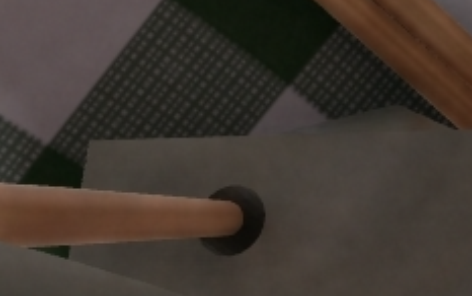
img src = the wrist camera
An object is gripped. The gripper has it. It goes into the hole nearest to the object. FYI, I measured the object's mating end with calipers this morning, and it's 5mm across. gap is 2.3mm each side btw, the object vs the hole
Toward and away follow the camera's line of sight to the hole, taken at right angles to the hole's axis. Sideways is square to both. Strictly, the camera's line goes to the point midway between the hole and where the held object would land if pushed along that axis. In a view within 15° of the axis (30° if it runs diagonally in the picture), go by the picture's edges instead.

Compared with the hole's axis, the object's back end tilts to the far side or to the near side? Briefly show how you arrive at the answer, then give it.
Leading end at (229,218)
50 mm back along its center line: (48,216)
If it were straight, that would be at (20,59)
The difference has a component of 98.8 px to the near side
At about 7.85 px/mm, that's 98.8 / 7.85 = 12.6 mm
Its back end leans asin(12.6 / 50) = 15° that way, so its leading end points to the far side
So: Near side
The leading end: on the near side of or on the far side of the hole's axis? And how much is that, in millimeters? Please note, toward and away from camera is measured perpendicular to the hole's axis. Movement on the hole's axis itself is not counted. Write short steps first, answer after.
Leading end at (229,218), hole at (230,220)
Gap along the axis ≈ 0.8 mm
Pushed straight in, it lands at (232,220)
Its miss has a component of 1.2 px to the near side
Scale that way ≈ 6.69 px/mm
Offset = 1.2 / 6.69 = 0.2 mm
So: 0.2 mm to the near side
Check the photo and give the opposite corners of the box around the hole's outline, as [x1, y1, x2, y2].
[196, 185, 265, 256]
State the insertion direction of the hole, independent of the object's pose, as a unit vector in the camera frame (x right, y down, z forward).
[0.50, 0.33, 0.80]
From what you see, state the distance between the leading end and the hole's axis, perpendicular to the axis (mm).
0.2
